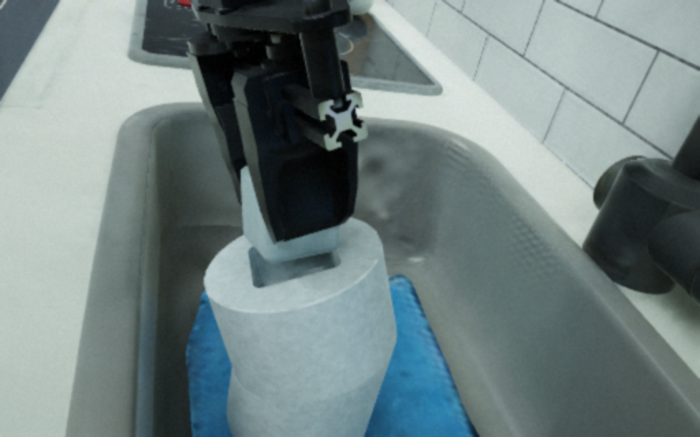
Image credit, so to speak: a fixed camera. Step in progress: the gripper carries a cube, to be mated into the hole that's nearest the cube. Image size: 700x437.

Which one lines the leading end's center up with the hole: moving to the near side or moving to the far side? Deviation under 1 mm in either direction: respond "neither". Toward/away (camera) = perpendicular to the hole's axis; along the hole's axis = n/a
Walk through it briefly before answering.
Leading end at (290, 243), hole at (292, 256)
Gap along the axis ≈ 2.6 mm
Pushed straight in, it lands at (292, 250)
Its miss has a component of 5.3 px to the far side
Scale that way ≈ 1.5 px/mm
Offset = 5.3 / 1.5 = 3.5 mm
Answer: near side
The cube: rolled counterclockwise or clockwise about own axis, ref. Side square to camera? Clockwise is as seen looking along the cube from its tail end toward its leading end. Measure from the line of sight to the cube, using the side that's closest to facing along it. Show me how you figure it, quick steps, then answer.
Across its leading end, its midline runs from (254, 250) to (324, 237)
Square to the camera, that would run from (252, 244) to (328, 242)
So it's rolled about 22° counterclockwise
Answer: counterclockwise
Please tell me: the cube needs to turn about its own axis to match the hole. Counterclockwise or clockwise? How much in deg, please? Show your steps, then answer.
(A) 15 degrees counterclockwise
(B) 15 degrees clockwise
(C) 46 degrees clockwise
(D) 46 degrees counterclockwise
Across its leading end, its midline runs from (254, 250) to (324, 237)
Matched to the hole, that would run from (252, 246) to (327, 241)
So it's rolled about 15° counterclockwise
Answer: B
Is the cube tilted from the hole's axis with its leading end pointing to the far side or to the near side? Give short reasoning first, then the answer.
Leading end at (290, 243)
10 mm back along its center line: (290, 214)
If it were straight, that would be at (283, 216)
The difference has a component of 0.5 px to the far side
At about 1.35 px/mm, that's 0.5 / 1.35 = 0.4 mm
Its tail end leans asin(0.4 / 10) = 2° that way, so its leading end points to the near side
Answer: near side
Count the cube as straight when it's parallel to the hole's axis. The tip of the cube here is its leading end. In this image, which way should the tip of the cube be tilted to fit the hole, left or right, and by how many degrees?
Right, 12 degrees
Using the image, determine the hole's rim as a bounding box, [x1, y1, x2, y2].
[247, 226, 343, 290]
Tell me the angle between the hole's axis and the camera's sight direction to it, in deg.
61
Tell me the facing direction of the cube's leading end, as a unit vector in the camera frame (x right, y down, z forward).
[-0.03, 0.92, 0.38]
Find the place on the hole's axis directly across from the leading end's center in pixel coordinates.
(290, 249)
